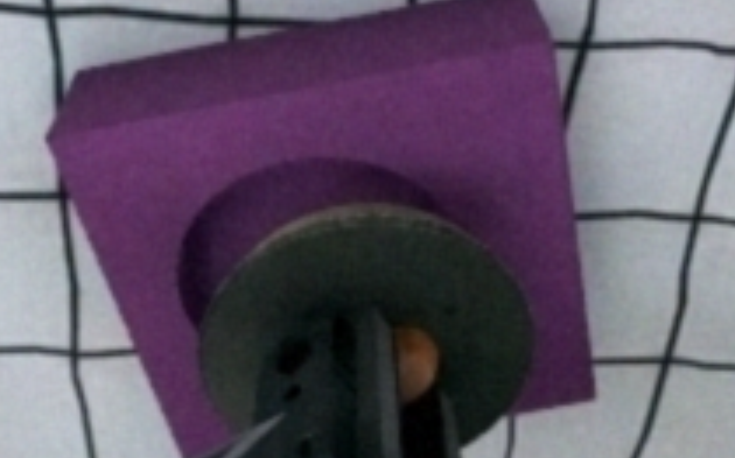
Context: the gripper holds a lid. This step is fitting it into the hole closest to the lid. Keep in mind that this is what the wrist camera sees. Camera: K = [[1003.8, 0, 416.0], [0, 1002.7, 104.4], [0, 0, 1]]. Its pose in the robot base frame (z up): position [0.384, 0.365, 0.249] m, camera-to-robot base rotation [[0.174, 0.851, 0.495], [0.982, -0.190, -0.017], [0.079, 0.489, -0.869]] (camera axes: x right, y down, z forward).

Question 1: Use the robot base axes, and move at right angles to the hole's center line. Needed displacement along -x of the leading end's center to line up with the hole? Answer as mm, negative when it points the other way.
-7.2

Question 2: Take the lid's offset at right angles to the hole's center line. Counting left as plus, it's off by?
-8.4 mm

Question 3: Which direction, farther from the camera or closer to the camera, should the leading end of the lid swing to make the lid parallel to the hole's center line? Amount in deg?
Closer, 1°

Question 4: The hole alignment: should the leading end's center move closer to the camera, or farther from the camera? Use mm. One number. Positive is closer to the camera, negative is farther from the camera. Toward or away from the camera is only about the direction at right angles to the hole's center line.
-8.9

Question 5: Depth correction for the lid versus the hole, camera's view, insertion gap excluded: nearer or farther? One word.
farther

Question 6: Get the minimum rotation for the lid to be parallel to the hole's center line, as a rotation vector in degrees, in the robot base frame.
[0, 1, 0]

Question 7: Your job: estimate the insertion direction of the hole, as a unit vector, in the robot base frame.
[0.00, 0.00, -1.00]

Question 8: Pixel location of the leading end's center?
[366, 315]

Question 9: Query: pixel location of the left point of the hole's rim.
[176, 284]

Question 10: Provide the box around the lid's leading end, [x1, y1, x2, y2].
[224, 200, 503, 417]

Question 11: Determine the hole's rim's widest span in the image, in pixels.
290 px

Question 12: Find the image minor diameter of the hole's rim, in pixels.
226 px

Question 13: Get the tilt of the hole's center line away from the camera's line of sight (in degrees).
39°

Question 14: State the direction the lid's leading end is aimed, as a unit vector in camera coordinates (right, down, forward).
[-0.08, -0.48, 0.87]

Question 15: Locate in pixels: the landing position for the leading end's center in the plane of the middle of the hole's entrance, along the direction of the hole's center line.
[362, 243]
